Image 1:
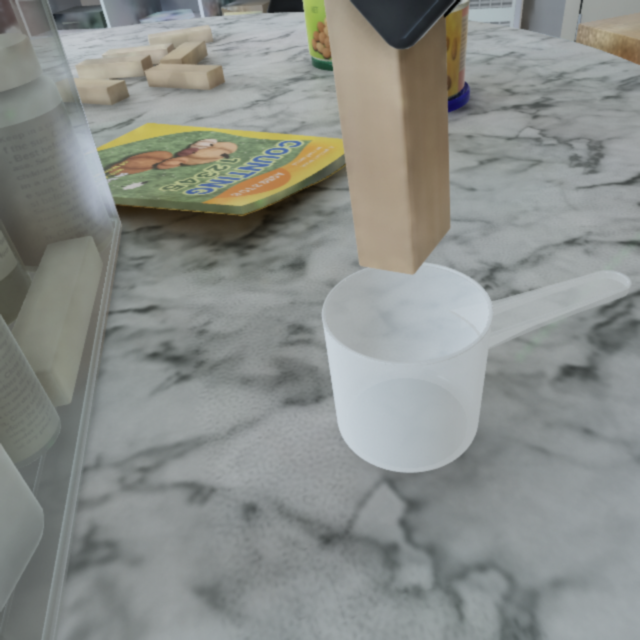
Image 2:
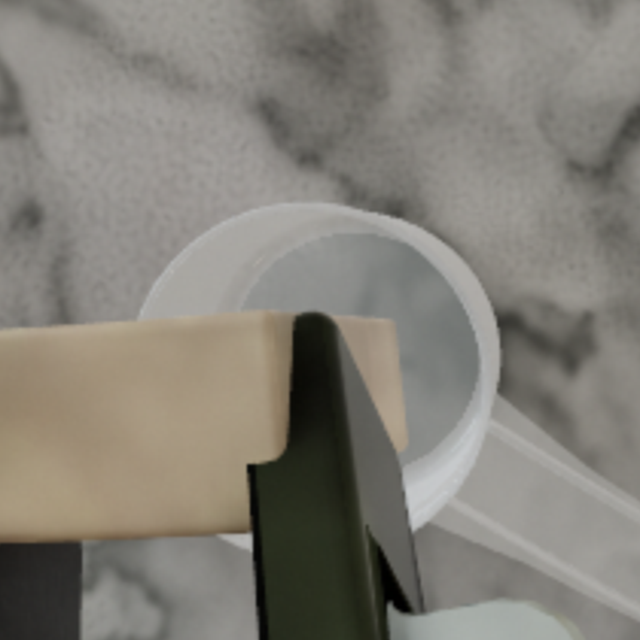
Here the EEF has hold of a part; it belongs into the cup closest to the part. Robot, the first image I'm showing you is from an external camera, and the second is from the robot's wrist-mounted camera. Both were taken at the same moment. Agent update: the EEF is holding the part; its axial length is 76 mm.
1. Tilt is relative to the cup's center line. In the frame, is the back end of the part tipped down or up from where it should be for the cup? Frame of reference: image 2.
up
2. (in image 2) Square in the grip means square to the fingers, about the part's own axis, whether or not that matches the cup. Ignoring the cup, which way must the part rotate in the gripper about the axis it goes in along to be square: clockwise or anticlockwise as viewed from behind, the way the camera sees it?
anticlockwise
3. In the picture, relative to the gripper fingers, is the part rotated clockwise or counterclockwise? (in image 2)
It's rotated clockwise.
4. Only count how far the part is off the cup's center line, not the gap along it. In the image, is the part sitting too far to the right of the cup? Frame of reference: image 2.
Yes
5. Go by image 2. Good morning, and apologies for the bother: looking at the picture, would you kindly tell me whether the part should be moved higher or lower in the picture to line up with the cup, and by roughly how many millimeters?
Lower, by 1 mm
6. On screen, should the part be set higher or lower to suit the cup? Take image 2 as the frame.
lower
